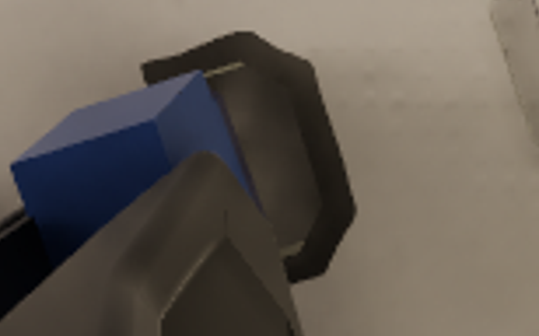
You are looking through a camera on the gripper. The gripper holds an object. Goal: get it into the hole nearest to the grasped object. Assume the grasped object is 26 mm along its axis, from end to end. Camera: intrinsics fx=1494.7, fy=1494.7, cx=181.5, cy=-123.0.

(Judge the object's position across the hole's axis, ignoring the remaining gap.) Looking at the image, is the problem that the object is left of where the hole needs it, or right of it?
It's left of it.
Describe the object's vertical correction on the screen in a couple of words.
Move it up
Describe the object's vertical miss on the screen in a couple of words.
Too far down
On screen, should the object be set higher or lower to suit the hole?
higher
